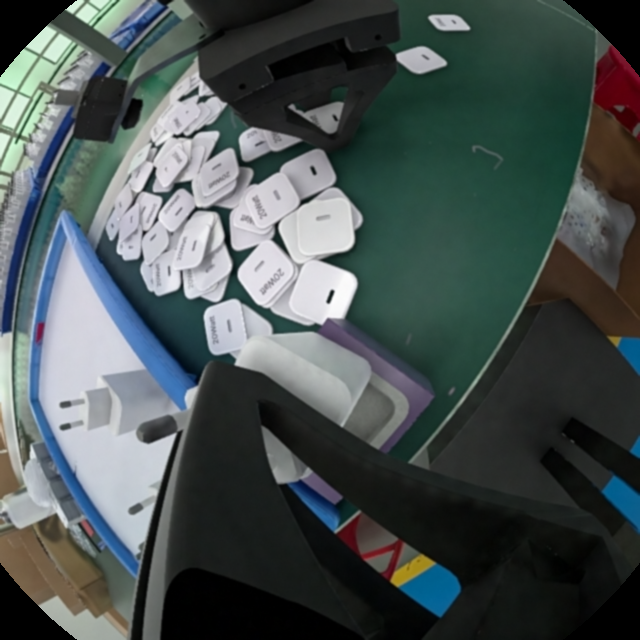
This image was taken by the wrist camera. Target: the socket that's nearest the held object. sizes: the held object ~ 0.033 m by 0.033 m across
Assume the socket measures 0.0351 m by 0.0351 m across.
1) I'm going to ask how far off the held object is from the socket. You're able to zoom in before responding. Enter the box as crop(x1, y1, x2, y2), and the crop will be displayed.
crop(200, 230, 530, 560)
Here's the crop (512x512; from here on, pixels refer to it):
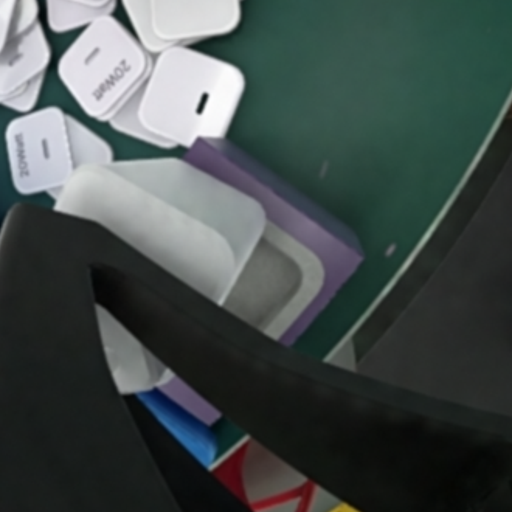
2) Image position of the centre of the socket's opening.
(220, 284)
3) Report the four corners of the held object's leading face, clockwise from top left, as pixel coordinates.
(163, 150), (274, 209), (215, 315), (114, 254)
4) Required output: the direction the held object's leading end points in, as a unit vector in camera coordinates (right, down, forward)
[0.29, 0.02, 0.96]
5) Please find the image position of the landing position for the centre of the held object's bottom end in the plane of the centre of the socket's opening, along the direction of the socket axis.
(191, 232)
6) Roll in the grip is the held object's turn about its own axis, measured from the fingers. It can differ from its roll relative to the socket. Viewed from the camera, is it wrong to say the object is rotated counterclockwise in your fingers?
No
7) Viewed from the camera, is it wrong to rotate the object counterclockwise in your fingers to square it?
Yes
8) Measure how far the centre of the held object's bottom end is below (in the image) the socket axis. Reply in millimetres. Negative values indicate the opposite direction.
-13.8
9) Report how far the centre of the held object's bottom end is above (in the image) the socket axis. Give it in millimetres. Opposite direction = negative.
13.8
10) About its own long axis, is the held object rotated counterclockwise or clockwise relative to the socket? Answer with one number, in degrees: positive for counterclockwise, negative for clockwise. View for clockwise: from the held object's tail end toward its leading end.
8.4
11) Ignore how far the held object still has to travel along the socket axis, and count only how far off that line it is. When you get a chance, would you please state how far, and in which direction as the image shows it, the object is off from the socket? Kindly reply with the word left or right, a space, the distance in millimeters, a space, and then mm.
left 8.0 mm
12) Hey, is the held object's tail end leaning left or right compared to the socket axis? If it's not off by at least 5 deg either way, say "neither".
neither
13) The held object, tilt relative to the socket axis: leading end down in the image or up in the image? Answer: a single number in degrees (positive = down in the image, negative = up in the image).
0.2
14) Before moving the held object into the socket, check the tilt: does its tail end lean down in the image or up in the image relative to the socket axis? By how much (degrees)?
Up, 0.2 deg
